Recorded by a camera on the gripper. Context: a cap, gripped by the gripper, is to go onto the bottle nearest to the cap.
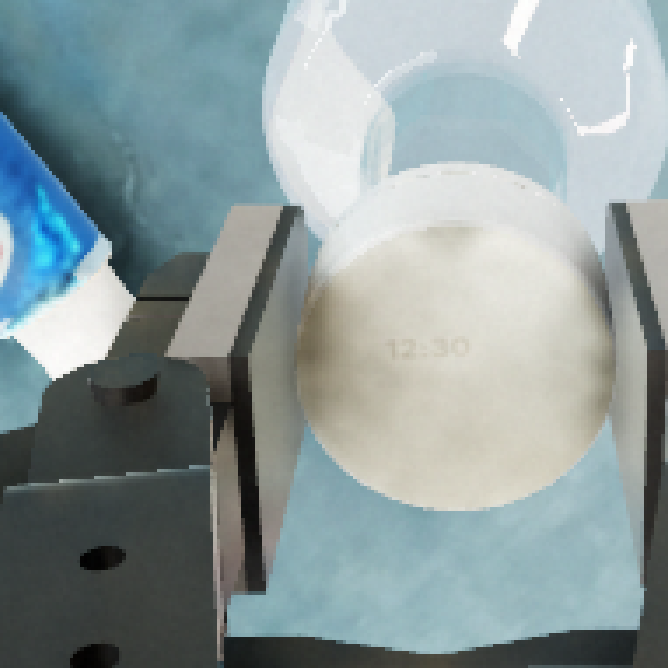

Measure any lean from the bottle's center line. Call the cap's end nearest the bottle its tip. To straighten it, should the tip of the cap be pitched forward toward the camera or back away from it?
The tip should be pitched forward toward the camera.

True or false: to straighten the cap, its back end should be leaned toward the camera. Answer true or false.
false
